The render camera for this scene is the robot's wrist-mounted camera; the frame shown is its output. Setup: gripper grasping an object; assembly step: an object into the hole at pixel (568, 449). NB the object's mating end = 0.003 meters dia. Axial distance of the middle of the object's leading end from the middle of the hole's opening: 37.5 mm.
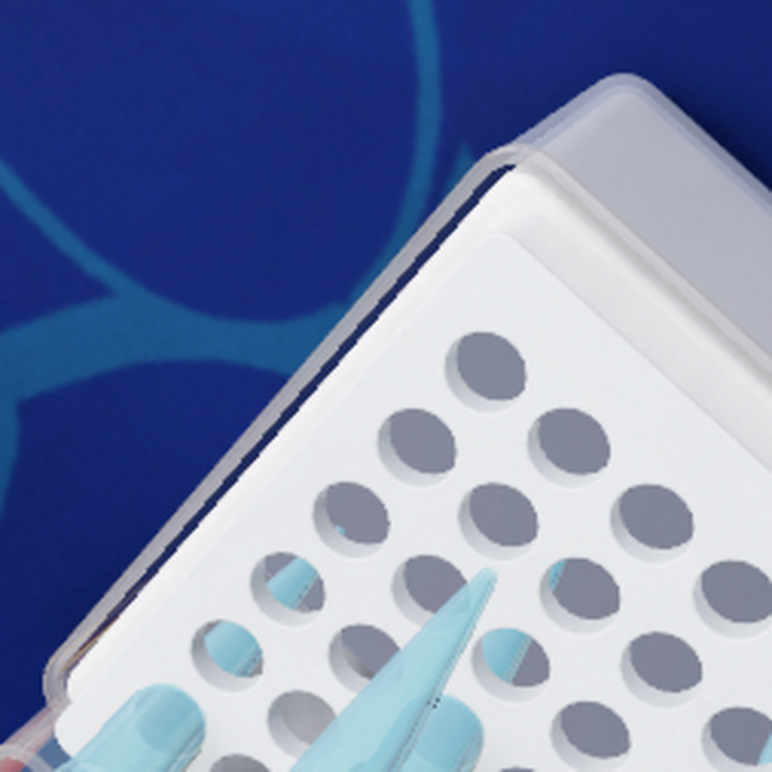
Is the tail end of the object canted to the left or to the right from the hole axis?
left
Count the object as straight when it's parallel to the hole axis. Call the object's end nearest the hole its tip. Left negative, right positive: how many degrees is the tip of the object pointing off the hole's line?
2°
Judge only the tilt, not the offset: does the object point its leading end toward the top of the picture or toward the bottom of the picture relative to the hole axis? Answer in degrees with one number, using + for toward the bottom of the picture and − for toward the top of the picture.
-3
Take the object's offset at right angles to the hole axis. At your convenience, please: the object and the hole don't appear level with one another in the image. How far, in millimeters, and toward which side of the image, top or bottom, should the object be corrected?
Toward the bottom, 3 mm
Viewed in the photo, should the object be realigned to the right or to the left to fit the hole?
Left
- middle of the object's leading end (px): [489, 575]
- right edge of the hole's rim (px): [610, 453]
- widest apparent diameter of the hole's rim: 85 px
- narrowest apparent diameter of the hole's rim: 76 px
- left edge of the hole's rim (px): [527, 444]
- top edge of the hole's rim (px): [569, 408]
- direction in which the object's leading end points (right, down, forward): [0.33, -0.36, 0.88]
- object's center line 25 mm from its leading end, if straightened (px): [389, 715]
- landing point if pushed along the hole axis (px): [599, 421]
